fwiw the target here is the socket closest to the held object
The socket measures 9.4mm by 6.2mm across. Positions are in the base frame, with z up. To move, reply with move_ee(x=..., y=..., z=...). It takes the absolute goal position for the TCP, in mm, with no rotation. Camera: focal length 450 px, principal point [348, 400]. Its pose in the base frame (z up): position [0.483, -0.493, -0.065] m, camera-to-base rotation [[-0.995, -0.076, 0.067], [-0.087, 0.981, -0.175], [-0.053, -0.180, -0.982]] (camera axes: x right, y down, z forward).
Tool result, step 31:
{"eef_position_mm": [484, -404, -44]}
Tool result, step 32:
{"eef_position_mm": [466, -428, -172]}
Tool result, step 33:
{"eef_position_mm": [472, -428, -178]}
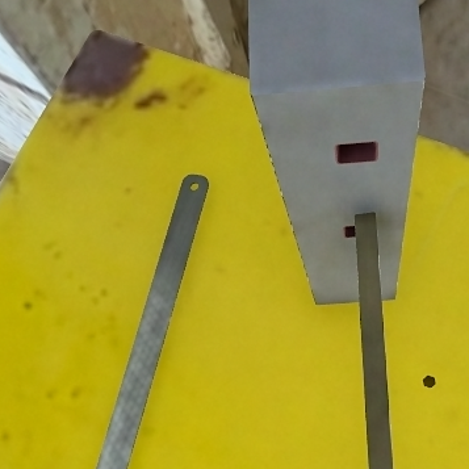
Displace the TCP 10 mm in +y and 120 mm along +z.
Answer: move_ee(x=472, y=-418, z=-58)
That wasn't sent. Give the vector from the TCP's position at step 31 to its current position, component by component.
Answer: [-12, -24, -134]
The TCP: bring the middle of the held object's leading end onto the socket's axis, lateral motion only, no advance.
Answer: move_ee(x=474, y=-428, z=-188)
